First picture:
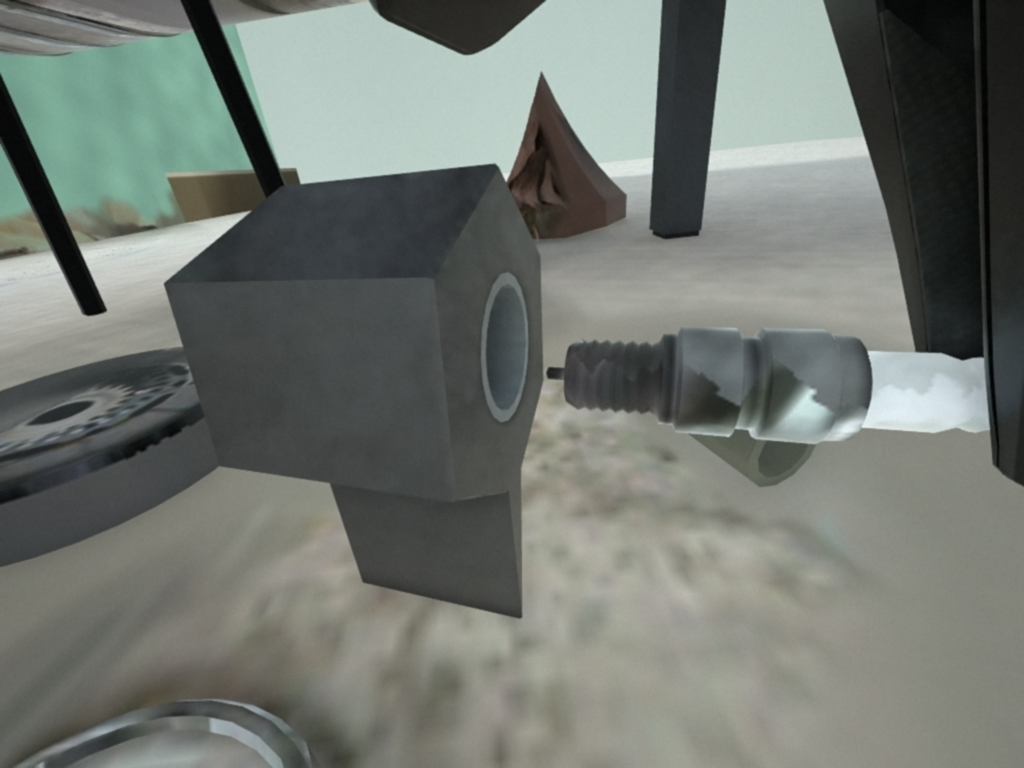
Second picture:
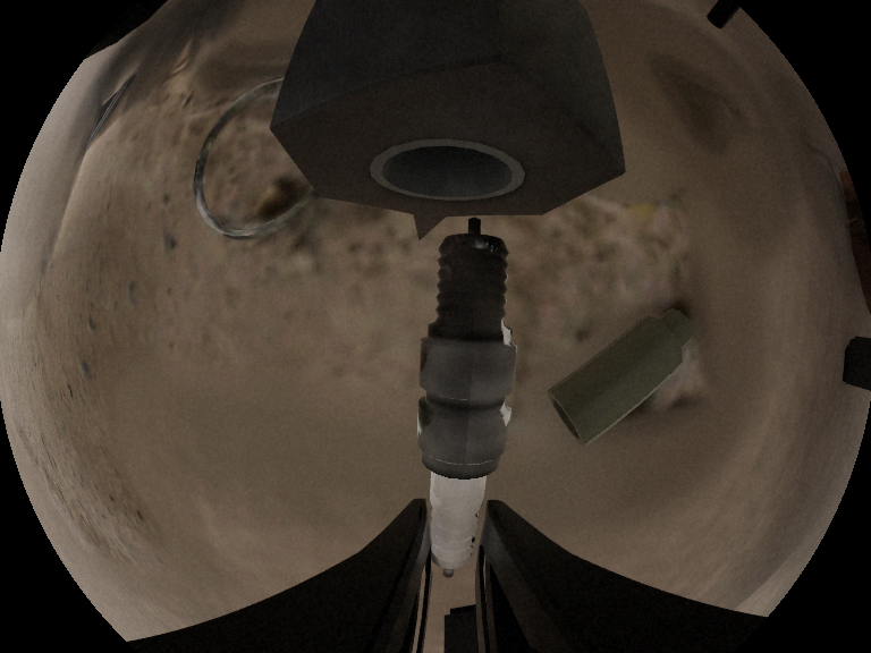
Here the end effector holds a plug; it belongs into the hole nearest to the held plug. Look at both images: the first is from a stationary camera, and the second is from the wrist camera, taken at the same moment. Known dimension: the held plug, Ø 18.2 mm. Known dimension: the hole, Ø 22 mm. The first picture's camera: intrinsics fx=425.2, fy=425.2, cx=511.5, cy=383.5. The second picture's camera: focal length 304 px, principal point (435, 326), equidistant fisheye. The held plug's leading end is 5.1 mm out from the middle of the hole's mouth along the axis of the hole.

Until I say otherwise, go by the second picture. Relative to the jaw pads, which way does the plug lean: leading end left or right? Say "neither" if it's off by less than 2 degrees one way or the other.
neither

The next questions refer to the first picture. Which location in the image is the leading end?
(545, 372)

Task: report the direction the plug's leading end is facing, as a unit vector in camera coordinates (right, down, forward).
[-0.95, -0.06, 0.30]

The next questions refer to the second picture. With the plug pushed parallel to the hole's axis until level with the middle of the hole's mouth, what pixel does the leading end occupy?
(475, 192)

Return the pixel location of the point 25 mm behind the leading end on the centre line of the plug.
(468, 347)

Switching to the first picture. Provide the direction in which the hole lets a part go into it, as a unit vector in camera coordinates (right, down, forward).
[-0.95, -0.06, 0.30]

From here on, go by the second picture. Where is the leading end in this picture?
(474, 216)

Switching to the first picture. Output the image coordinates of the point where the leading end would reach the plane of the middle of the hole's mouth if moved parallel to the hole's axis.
(520, 371)

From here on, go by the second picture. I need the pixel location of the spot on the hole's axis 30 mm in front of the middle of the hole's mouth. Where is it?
(438, 353)

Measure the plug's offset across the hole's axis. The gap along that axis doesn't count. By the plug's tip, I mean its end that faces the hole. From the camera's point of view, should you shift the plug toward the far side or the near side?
The near side

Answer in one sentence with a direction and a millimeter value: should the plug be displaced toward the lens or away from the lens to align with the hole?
It should be displaced 8 mm toward the lens.

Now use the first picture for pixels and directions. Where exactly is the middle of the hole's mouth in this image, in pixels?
(508, 348)

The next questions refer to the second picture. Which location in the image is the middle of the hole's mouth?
(447, 176)

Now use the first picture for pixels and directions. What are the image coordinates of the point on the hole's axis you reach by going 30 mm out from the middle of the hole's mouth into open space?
(691, 354)

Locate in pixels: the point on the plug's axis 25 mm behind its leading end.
(685, 380)

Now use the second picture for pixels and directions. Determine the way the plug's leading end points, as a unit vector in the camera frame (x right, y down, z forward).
[0.05, -0.99, -0.10]

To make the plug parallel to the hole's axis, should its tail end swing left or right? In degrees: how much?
0 degrees
